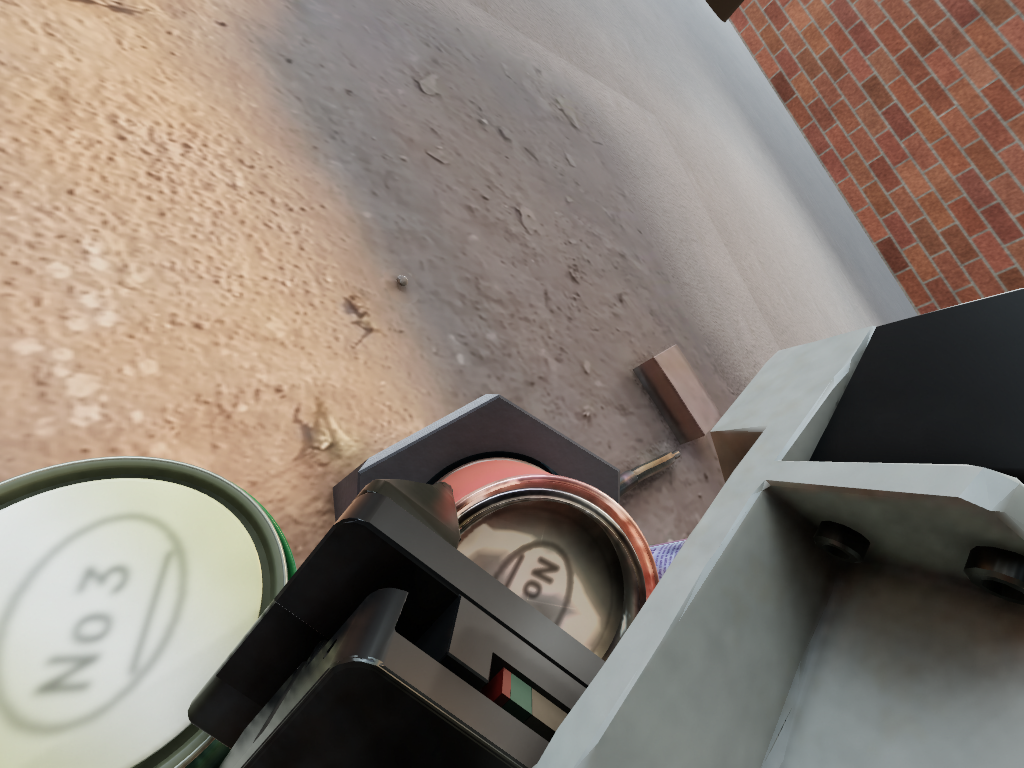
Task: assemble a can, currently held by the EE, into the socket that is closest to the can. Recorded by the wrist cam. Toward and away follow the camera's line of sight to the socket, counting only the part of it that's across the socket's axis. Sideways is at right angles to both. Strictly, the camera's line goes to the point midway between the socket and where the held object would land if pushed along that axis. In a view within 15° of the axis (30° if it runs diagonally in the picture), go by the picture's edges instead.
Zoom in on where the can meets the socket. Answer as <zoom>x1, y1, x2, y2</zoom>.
<zoom>360, 340, 740, 720</zoom>
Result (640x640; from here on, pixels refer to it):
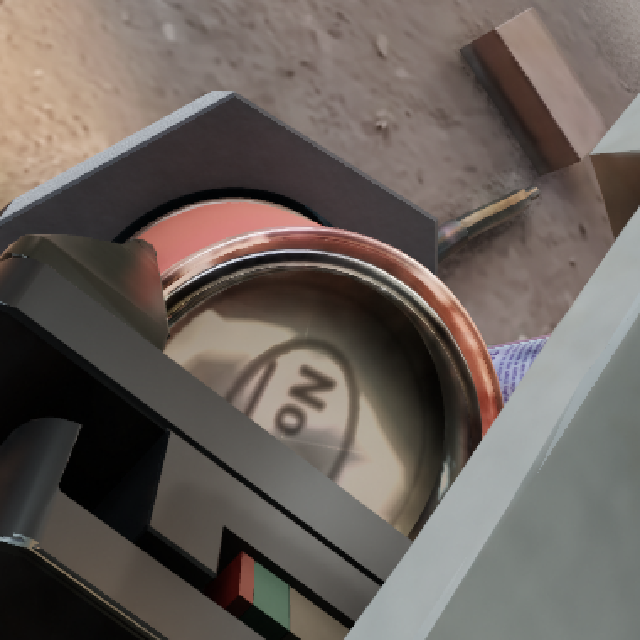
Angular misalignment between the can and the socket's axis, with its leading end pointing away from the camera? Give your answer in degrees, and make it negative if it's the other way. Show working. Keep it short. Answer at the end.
Leading end at (229, 355)
50 mm back along its center line: (270, 432)
If it were straight, that would be at (273, 448)
The difference has a component of 15.1 px closer to the camera
At about 5.07 px/mm, that's 15.1 / 5.07 = 3.0 mm
Its rear end leans asin(3.0 / 50) = 3° that way, so its leading end points farther from the camera
Answer: 3
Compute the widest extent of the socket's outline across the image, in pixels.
340 px
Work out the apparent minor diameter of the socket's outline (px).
309 px
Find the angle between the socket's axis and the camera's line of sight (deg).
22°
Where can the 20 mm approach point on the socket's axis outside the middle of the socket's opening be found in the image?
(241, 380)
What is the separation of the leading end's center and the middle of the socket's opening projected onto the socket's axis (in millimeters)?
4.3 mm
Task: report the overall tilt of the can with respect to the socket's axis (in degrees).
4°
